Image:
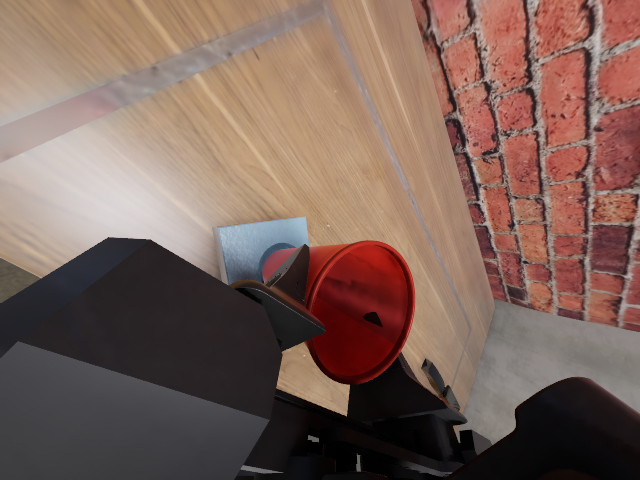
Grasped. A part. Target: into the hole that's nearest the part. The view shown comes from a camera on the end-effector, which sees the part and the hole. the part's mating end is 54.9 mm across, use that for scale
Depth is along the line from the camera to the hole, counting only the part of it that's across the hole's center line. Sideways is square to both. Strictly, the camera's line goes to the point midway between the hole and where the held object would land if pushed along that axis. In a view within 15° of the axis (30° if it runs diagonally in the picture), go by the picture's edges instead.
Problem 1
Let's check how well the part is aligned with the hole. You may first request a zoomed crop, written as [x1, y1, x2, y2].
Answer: [220, 150, 480, 410]
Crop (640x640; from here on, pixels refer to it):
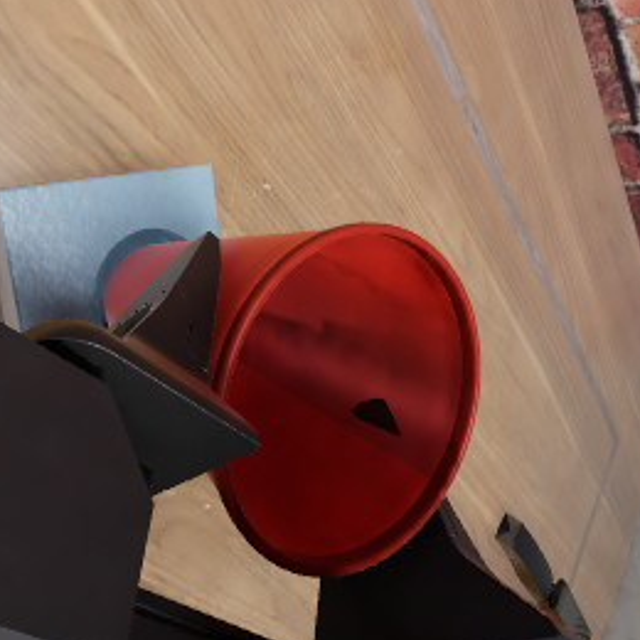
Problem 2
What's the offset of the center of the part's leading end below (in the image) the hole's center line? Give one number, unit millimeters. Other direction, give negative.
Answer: 4
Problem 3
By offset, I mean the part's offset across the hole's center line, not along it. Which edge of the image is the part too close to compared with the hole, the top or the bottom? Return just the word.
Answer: bottom
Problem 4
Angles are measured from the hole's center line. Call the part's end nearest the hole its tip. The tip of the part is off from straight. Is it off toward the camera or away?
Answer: away
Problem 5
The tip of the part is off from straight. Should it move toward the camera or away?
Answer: toward
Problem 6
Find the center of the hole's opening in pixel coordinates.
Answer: (153, 287)
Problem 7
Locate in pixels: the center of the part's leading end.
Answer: (159, 298)
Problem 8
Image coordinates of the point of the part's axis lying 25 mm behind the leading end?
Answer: (179, 307)
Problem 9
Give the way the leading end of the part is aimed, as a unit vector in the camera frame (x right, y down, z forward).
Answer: [-0.49, -0.01, 0.87]
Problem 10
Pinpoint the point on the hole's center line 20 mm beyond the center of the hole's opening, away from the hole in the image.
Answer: (172, 294)
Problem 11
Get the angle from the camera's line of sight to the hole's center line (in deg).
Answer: 27
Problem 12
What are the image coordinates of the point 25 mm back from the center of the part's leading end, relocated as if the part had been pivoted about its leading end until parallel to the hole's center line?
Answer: (186, 309)
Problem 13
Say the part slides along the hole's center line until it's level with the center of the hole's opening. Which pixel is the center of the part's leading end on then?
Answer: (150, 294)
